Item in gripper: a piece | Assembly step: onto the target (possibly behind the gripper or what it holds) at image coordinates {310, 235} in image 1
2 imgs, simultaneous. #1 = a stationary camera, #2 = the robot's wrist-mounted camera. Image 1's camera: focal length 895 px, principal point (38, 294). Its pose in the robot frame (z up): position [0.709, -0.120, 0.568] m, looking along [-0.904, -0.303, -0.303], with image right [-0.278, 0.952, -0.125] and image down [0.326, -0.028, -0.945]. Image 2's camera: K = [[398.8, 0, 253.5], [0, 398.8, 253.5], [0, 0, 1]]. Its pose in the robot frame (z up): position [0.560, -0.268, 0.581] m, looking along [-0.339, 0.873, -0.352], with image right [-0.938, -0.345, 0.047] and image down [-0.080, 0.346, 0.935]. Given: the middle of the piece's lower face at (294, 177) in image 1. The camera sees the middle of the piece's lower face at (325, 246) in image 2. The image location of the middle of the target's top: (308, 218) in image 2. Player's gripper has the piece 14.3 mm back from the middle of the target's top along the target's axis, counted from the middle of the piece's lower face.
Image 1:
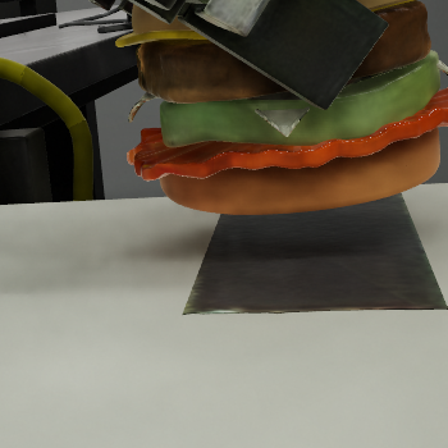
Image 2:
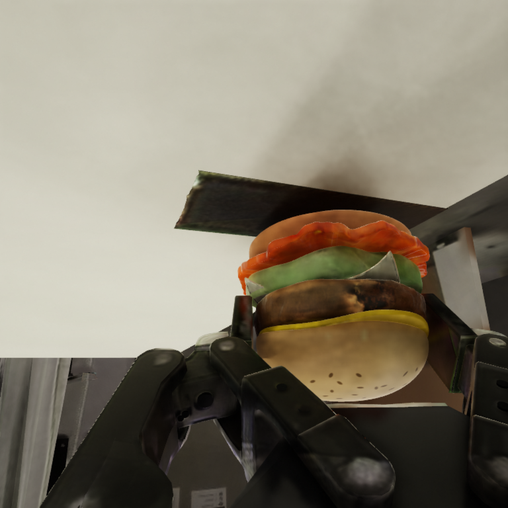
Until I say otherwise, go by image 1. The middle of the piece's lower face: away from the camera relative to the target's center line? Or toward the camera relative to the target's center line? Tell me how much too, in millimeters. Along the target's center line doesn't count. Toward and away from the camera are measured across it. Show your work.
Image 1: leading end at (294, 177), target at (310, 235)
Image 2: leading end at (325, 246), target at (308, 218)
Let g be the gap along the axis, d the offset away from image 1's camera, and s the offset to the right in image 1
s ≈ -3.3 mm
In image 1 it looks 15.2 mm out along the axis: 0.96 g + 0.27 d = 15.2
In image 2 it looks 6.1 mm across the axis (right is positive): 0.87 d - 0.48 s = 6.1
Solving: g = 14.4 mm, d = 5.2 mm
So: 5.2 mm away
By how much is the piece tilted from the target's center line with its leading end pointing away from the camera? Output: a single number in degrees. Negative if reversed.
2
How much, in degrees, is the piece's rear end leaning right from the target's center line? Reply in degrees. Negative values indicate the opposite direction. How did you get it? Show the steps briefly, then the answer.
Leading end at (294, 177)
20 mm back along its center line: (288, 100)
If it were straight, that would be at (291, 99)
The difference has a component of 3.3 px left
At about 4.13 px/mm, that's 3.3 / 4.13 = 0.8 mm
Its rear end leans asin(0.8 / 20) = 2° that way, so its leading end points right
So: -2
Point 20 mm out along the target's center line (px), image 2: (313, 260)
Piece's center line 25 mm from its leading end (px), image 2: (331, 300)
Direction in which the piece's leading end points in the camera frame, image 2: [-0.03, -0.92, 0.40]
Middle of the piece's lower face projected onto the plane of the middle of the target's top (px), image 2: (322, 217)
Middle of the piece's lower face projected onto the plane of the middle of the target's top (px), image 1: (296, 230)
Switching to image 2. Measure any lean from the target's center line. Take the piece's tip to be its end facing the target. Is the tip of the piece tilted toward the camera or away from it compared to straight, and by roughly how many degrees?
Away from the camera, 3°
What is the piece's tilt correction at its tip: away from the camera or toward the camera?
The tip needs 3° toward the camera.
